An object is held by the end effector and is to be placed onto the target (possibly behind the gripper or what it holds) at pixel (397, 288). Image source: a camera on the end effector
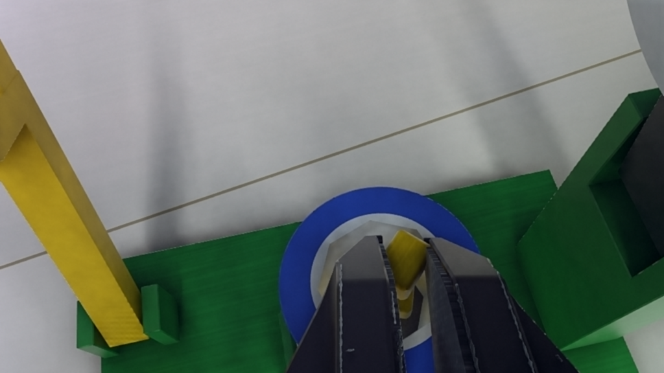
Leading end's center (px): (401, 271)
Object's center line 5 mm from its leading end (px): (402, 263)
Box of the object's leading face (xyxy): [370, 240, 431, 303]
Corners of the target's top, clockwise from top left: (383, 263), (416, 268), (412, 313), (378, 308)
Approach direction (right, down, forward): [0.06, 0.44, 0.90]
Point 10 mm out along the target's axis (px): (400, 275)
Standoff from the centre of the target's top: 20.4 mm
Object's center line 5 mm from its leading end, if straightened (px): (402, 263)
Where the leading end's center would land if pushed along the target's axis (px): (395, 296)
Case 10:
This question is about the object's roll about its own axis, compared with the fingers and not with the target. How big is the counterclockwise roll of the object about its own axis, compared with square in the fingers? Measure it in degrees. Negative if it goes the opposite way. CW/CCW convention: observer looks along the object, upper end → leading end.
-34
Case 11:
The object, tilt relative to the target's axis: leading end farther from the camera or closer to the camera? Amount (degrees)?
0°
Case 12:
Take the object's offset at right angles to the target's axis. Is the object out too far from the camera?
No
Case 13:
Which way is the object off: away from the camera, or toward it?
toward
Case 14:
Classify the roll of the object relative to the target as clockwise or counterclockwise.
Clockwise
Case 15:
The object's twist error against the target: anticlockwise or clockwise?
The twist error is clockwise.
